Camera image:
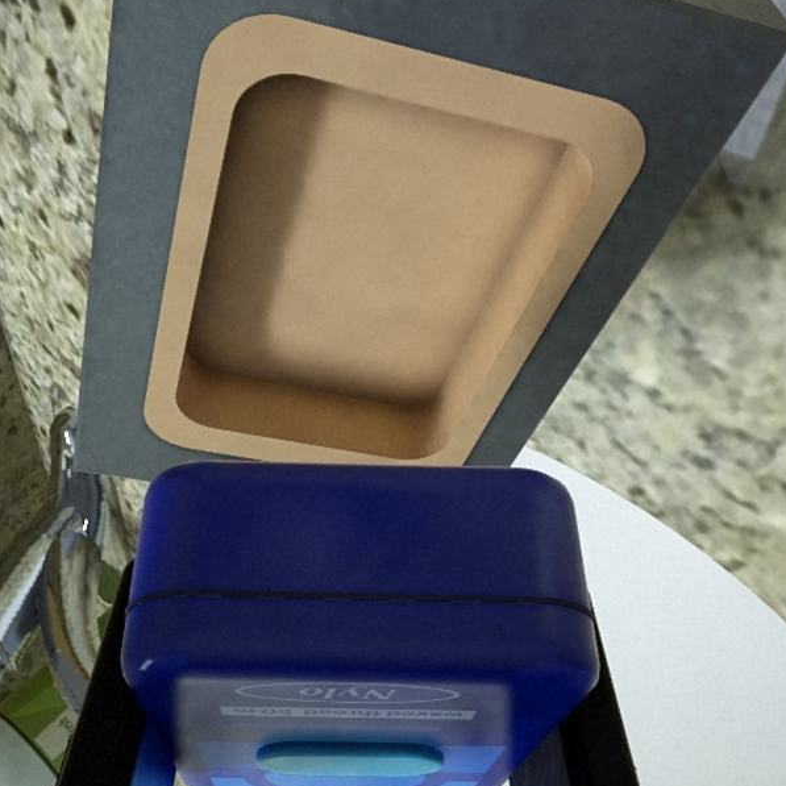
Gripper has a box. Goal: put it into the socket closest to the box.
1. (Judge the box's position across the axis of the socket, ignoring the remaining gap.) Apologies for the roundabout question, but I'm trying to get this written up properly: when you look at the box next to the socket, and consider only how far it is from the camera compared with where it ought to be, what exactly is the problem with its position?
It's too far from the camera

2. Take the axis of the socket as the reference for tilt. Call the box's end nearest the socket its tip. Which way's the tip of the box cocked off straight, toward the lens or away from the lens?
Toward

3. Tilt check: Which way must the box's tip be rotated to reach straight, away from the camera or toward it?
The tip must be rotated 9° away from the camera.

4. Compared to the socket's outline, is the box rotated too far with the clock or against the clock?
against

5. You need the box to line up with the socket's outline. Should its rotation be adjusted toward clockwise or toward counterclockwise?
It should be adjusted toward clockwise.

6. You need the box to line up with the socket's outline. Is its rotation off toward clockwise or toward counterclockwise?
It's off toward counterclockwise.

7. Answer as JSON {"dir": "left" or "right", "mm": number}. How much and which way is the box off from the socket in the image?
{"dir": "left", "mm": 1.9}

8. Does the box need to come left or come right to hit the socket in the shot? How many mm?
Right, 1.9 mm

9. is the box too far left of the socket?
yes
